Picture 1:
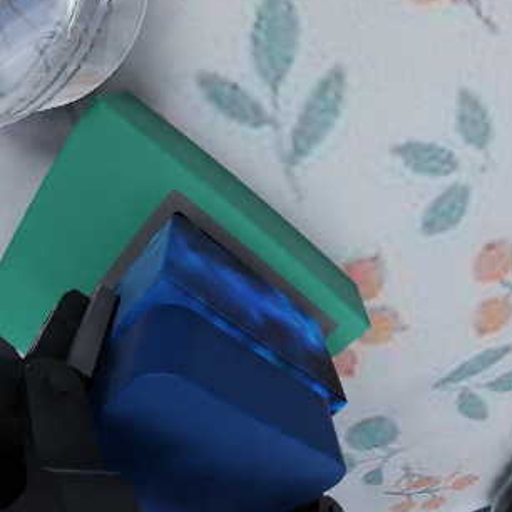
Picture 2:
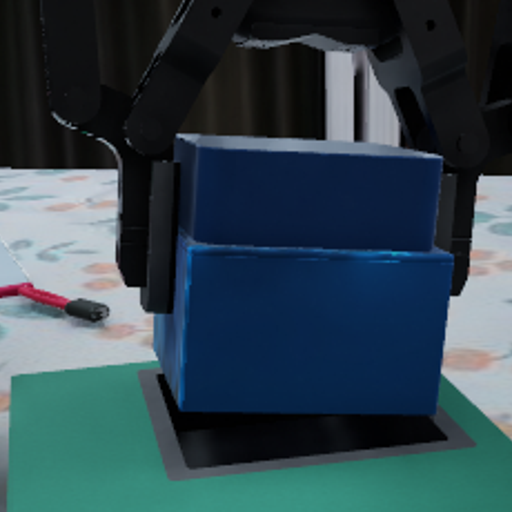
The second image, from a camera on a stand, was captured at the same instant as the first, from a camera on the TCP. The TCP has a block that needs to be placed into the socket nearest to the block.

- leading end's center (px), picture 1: (191, 334)
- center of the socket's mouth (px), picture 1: (193, 328)
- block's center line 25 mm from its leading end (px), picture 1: (189, 385)
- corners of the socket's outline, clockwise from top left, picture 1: (176, 209), (320, 327), (206, 414), (82, 326)
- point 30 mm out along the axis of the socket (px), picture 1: (176, 385)
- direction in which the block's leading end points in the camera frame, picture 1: [0.04, -0.44, 0.90]
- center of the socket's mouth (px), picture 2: (288, 404)
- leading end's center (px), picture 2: (281, 377)
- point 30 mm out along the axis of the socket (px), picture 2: (286, 295)
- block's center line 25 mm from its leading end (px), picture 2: (289, 284)
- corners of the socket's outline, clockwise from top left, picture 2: (155, 374), (369, 352), (450, 440), (187, 469)
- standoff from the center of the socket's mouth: 6.8 mm
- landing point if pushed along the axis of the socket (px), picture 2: (282, 401)
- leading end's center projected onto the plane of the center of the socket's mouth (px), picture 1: (195, 323)
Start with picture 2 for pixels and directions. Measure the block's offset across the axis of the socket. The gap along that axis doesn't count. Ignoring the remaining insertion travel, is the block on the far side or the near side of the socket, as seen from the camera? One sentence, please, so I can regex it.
It is on the far side.
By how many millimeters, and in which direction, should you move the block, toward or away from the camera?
2.0 mm toward the camera
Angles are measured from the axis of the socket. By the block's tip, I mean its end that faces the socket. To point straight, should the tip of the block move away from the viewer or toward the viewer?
away
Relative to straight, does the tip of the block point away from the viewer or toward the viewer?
toward
